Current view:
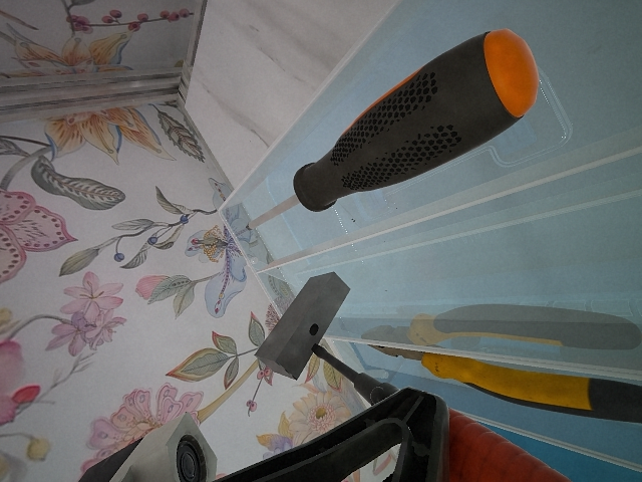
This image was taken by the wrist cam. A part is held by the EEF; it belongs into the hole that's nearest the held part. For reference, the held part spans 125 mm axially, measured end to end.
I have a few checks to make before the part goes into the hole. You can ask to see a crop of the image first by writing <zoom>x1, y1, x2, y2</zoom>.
<zoom>250, 290, 360, 400</zoom>
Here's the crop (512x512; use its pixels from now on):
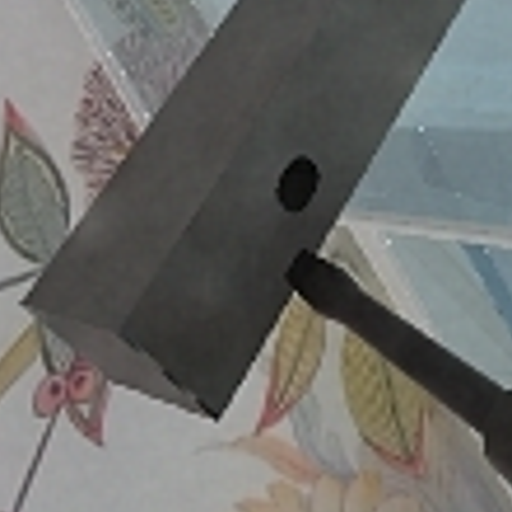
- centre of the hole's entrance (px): (298, 184)
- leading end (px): (294, 263)
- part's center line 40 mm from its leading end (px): (463, 390)
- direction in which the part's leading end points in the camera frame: [-0.43, 0.06, 0.90]
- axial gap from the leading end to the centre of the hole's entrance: 2.1 mm
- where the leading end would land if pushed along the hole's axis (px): (285, 262)
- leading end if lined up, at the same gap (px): (306, 184)
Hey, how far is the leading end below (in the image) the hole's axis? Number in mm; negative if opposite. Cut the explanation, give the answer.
+9.3
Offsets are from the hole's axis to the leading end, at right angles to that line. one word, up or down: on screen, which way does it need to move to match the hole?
up
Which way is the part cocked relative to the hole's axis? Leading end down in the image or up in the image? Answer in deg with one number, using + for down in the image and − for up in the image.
-12
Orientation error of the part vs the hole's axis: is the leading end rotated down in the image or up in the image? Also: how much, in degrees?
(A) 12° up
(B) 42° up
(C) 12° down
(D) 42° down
A
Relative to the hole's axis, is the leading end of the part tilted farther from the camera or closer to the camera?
farther
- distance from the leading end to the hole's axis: 9.3 mm
